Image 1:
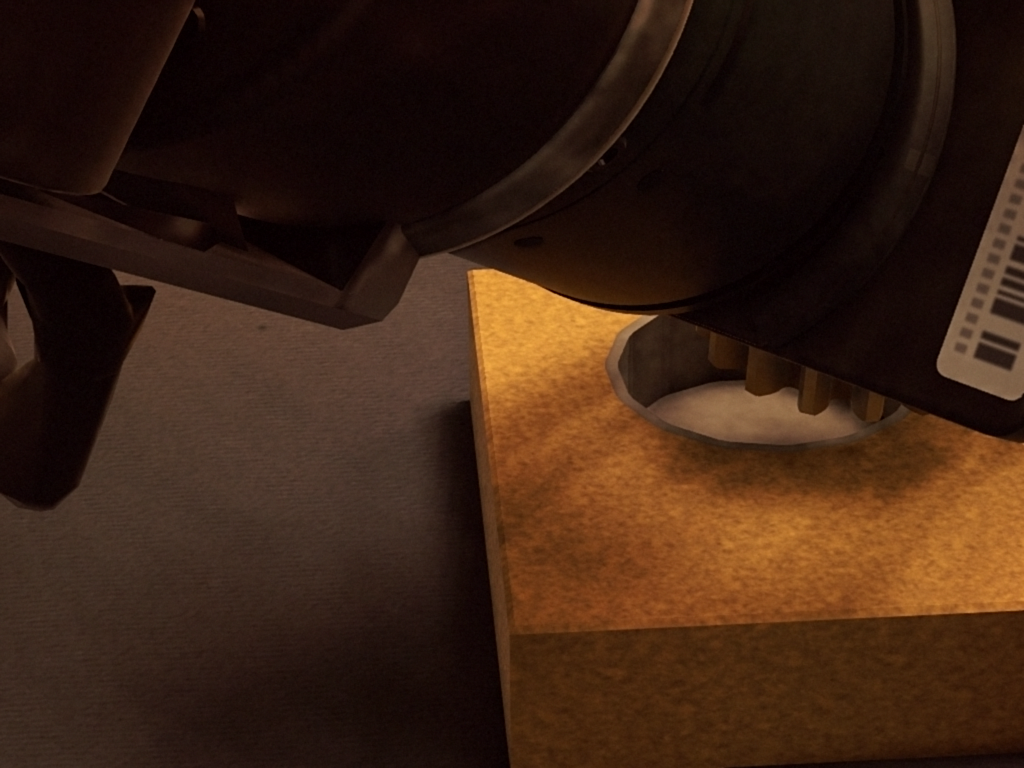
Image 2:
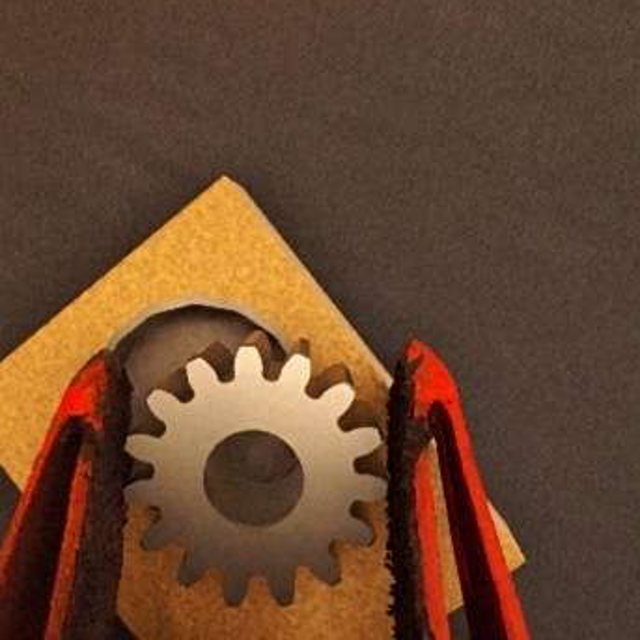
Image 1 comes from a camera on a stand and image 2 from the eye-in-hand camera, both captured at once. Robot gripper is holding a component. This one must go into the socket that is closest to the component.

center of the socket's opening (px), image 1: (766, 366)
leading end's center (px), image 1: (845, 340)
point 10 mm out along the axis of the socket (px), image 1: (769, 306)
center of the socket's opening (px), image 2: (199, 410)
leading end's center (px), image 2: (263, 443)
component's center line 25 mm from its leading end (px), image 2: (253, 479)
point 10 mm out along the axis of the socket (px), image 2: (188, 420)
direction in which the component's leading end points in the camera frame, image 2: [0.06, -0.09, 0.99]
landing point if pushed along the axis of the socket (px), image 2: (270, 430)
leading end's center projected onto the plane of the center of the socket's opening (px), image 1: (842, 405)

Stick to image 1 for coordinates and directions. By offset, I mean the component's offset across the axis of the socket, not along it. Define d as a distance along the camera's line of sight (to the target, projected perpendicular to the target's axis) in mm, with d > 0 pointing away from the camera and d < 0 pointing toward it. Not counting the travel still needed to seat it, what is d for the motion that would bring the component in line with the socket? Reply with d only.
10.2

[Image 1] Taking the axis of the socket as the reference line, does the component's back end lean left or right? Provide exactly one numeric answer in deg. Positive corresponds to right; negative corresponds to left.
+3

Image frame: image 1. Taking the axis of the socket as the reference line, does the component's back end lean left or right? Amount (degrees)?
right, 3°

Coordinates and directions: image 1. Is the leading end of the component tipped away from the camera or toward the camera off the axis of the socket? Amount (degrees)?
away, 2°

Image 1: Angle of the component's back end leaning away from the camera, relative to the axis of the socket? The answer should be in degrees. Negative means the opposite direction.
-2

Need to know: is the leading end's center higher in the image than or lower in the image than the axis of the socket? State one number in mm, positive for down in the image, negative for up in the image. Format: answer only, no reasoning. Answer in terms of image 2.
+3.7

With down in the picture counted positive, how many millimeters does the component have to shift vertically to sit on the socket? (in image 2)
-3.7 mm
